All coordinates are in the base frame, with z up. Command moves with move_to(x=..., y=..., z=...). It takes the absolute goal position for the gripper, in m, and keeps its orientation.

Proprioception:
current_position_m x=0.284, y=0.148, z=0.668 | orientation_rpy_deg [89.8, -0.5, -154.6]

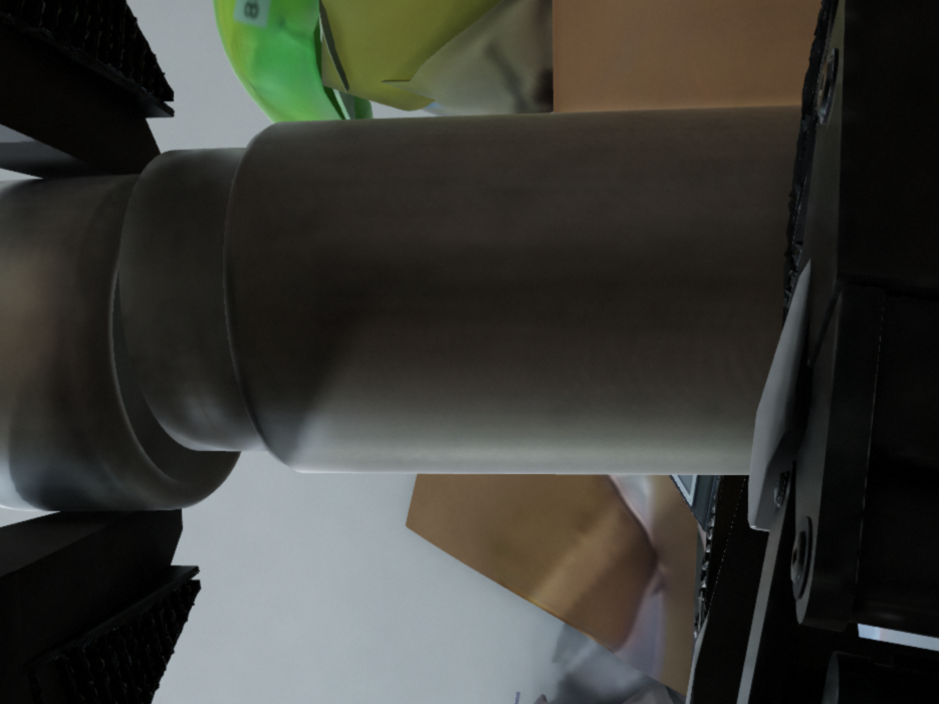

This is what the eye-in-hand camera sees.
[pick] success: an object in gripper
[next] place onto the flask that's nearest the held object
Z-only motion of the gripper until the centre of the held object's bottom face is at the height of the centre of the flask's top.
move_to(x=0.284, y=0.148, z=0.665)

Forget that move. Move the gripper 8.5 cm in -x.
move_to(x=0.199, y=0.148, z=0.668)
